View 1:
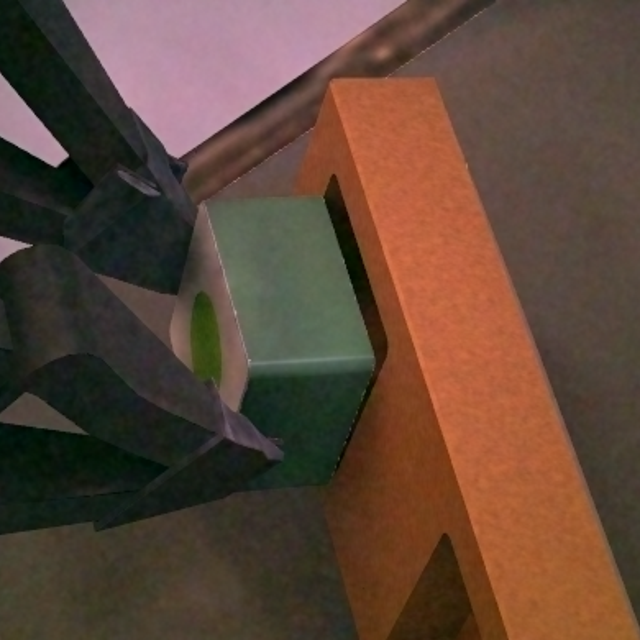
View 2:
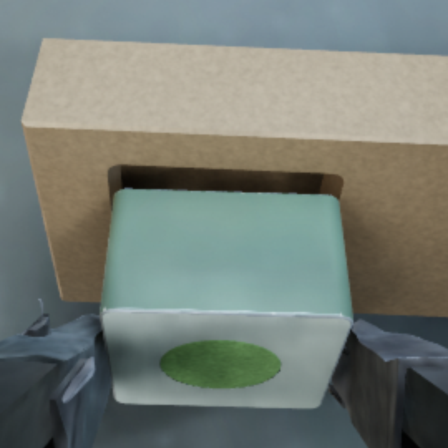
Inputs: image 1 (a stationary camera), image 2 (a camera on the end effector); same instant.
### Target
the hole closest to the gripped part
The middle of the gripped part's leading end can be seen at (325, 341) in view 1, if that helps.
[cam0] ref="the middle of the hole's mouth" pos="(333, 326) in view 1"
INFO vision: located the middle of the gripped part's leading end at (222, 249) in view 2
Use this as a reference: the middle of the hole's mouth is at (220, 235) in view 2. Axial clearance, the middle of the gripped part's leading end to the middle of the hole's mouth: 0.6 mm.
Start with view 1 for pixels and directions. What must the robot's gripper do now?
Shift the gripped part 2.5 mm toward the top of the picture and 2.6 mm nearer to the camera. Then push it straight in.
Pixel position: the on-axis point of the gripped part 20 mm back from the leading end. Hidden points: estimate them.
(214, 349)
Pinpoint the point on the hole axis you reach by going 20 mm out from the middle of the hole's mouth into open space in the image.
(221, 331)
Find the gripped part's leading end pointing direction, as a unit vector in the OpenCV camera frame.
[0.95, -0.07, 0.29]
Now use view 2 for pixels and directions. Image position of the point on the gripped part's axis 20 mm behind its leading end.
(221, 356)
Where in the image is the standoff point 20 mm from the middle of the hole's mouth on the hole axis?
(218, 342)
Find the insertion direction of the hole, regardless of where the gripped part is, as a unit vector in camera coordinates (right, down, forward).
[0.03, -0.73, 0.68]
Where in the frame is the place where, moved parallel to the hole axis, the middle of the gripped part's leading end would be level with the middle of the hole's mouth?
(222, 246)
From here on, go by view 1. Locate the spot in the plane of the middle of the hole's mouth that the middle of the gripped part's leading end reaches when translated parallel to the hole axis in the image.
(329, 341)
